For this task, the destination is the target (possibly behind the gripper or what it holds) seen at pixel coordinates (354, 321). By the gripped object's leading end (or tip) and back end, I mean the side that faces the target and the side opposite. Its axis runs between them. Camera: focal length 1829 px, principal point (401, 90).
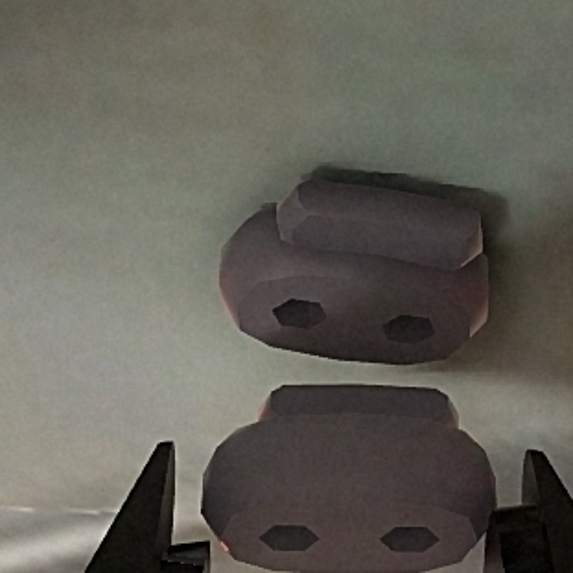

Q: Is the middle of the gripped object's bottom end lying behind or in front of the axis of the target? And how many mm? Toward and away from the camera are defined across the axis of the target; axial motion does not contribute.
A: behind, 2 mm

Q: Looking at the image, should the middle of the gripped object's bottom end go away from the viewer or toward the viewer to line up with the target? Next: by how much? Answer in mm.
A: toward, 2 mm

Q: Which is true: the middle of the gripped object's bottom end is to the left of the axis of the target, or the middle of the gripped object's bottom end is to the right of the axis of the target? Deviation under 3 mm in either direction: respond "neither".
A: neither

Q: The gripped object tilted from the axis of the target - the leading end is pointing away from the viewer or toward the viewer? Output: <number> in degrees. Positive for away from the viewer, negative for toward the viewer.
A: +1

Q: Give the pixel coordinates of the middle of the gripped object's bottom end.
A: (350, 453)

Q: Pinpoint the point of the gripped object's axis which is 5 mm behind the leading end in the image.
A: (349, 512)

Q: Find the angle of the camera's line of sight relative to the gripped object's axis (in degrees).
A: 60°

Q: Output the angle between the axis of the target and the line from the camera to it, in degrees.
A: 57°

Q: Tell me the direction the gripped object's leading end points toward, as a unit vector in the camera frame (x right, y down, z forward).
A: [-0.01, -0.76, 0.65]

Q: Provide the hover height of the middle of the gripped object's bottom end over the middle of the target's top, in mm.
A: 11 mm

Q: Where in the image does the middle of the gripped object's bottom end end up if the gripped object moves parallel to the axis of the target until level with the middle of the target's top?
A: (351, 334)

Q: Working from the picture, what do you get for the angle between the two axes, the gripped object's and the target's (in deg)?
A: 1°
